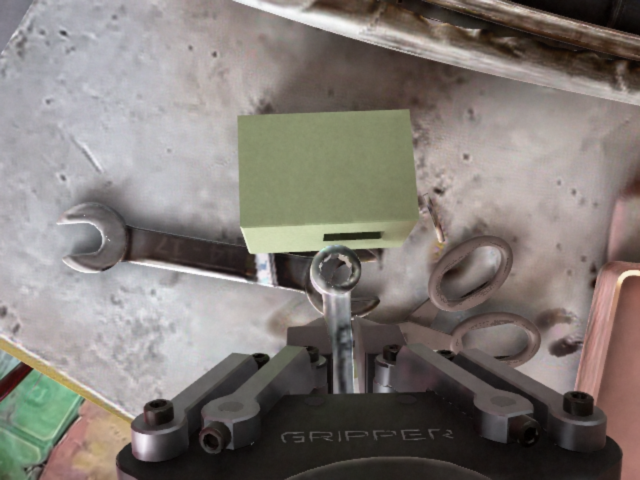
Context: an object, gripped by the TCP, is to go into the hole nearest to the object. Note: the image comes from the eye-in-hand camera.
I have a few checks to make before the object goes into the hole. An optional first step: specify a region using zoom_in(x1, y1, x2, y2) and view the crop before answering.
zoom_in(240, 190, 480, 430)
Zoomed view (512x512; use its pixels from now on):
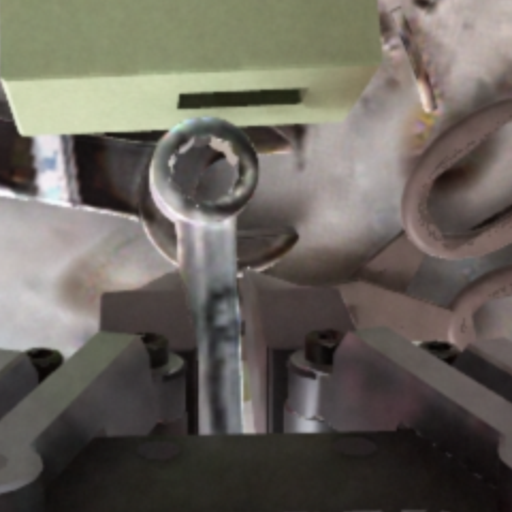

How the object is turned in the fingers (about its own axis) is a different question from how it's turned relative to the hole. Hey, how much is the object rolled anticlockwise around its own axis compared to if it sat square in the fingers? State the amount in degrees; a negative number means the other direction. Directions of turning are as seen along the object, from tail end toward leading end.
-3

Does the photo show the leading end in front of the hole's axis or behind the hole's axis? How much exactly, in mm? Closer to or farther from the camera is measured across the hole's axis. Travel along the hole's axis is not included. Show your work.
Leading end at (201, 121), hole at (241, 98)
Gap along the axis ≈ 3.0 mm
Pushed straight in, it lands at (200, 104)
Its miss has a component of 2.7 px away from the viewer
Scale that way ≈ 1.43 px/mm
Offset = 2.7 / 1.43 = 1.9 mm
=> Behind, 1.9 mm

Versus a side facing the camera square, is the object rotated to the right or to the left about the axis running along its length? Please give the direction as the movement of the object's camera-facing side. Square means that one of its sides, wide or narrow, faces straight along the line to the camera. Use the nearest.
Right
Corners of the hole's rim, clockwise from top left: (179, 93), (309, 87), (301, 104), (176, 109)
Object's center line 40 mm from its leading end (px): (215, 360)
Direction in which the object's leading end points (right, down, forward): [-0.05, -0.97, 0.24]
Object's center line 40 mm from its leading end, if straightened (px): (216, 360)
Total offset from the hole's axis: 7.3 mm
